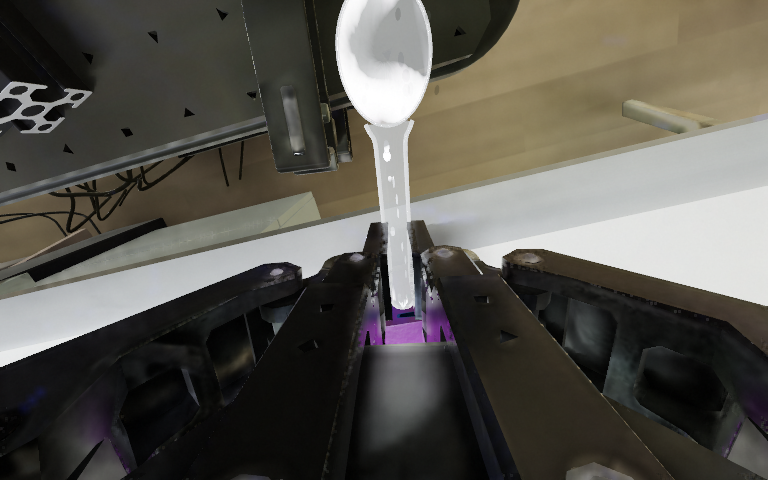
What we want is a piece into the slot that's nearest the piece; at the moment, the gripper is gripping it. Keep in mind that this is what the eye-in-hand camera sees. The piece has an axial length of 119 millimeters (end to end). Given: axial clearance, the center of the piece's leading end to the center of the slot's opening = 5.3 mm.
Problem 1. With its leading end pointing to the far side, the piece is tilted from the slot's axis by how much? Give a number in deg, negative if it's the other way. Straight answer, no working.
15

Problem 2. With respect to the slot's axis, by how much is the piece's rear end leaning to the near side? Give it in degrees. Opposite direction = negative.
15

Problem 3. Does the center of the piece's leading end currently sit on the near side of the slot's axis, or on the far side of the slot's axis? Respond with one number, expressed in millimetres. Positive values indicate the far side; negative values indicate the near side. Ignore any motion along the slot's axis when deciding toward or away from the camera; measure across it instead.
-1.6

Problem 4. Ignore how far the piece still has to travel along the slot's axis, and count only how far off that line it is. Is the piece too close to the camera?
Yes.

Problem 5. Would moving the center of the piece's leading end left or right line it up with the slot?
Right

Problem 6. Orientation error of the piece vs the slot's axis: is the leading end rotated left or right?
Left

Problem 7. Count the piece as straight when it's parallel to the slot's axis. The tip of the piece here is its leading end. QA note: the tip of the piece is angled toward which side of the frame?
Left

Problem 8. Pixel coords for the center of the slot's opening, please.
(412, 314)

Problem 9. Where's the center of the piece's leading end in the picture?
(403, 308)

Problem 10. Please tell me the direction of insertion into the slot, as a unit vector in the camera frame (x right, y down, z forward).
[0.19, 0.92, 0.33]

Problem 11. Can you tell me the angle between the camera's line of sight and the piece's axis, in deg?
43°

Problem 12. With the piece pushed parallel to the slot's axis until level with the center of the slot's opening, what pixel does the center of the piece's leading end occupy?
(405, 317)

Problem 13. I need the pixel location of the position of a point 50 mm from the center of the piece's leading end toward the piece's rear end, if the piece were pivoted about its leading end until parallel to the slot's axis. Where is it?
(382, 205)

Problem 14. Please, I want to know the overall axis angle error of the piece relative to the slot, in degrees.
15°
